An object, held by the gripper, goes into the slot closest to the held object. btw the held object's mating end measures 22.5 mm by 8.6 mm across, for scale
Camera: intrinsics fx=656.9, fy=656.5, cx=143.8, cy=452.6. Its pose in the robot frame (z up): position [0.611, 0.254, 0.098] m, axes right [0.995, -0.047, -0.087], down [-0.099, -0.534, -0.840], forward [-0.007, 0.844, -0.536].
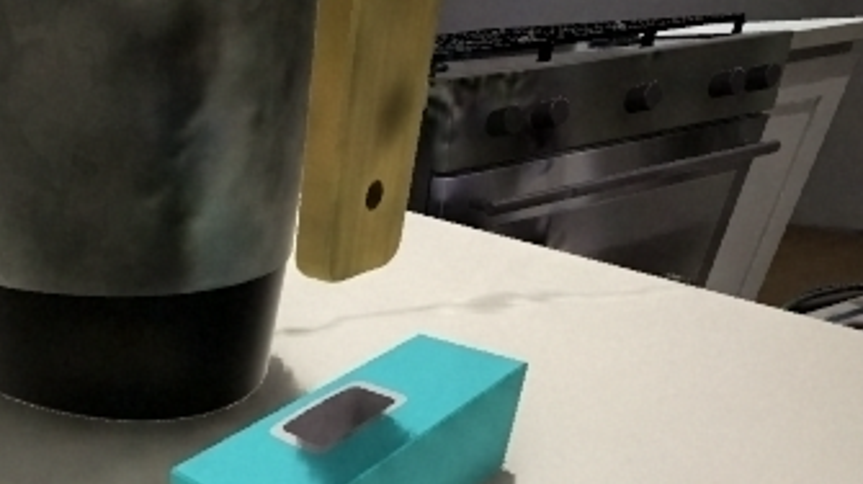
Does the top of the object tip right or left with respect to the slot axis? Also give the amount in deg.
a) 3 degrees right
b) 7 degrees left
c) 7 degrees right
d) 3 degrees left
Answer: a
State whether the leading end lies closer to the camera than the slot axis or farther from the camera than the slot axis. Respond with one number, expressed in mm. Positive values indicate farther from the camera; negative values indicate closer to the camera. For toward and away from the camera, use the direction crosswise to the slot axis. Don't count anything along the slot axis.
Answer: 1
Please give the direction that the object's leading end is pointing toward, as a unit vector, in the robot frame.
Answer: [-0.05, -0.02, -1.00]
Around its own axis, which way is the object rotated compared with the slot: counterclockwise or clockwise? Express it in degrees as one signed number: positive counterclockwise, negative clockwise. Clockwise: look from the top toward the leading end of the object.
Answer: 0
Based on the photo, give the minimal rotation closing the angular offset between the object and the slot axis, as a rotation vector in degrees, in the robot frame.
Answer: [1, -3, 0]
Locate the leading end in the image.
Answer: [344, 272]
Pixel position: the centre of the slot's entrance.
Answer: [338, 413]
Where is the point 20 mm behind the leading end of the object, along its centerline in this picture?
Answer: [358, 155]
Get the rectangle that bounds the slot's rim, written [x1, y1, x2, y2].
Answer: [283, 386, 394, 446]
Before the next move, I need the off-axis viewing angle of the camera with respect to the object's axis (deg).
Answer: 74
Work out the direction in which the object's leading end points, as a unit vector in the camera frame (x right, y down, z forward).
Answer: [0.04, 0.85, 0.52]
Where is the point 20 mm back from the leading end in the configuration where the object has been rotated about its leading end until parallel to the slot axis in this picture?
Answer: [353, 155]
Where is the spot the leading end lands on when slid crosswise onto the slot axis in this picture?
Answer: [349, 274]
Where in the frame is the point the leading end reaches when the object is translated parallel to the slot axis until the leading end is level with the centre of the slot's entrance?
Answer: [333, 410]
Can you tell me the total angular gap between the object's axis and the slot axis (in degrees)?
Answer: 3
